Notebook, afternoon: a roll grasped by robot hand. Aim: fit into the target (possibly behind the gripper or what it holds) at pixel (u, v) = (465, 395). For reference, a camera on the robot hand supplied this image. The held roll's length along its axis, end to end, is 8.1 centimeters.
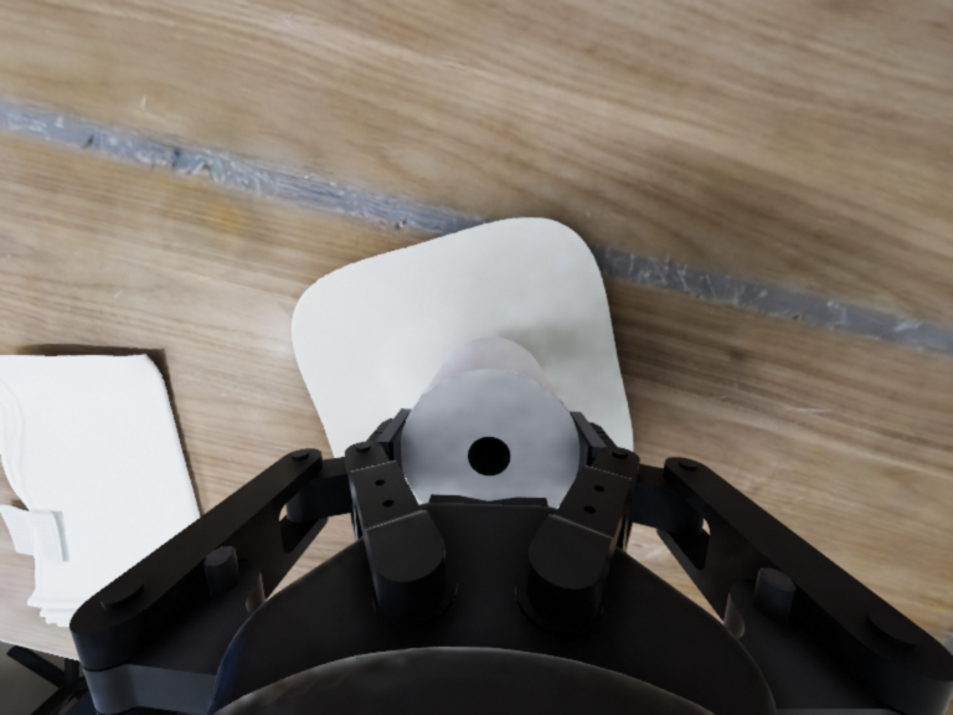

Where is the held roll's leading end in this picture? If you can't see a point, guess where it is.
(490, 391)
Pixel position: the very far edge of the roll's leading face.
(483, 441)
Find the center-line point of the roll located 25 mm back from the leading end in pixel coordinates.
(489, 405)
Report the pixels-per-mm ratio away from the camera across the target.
1.4
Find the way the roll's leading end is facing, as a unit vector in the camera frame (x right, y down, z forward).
[0.05, -0.21, 0.98]
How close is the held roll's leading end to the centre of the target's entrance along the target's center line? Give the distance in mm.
Can't tell exactly from this far: probably 4 to 27 mm. A closer look would settle it.
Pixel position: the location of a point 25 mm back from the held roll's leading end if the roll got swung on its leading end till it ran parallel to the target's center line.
(490, 404)
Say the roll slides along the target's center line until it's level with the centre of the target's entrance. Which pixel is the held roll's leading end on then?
(490, 383)
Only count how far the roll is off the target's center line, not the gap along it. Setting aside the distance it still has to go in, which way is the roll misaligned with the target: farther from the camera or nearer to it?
Nearer
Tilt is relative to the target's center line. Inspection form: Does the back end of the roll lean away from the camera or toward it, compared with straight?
The back end leans 2° away from the camera.
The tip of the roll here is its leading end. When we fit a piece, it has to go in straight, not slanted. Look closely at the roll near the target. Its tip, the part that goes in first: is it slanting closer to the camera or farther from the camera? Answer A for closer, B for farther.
A
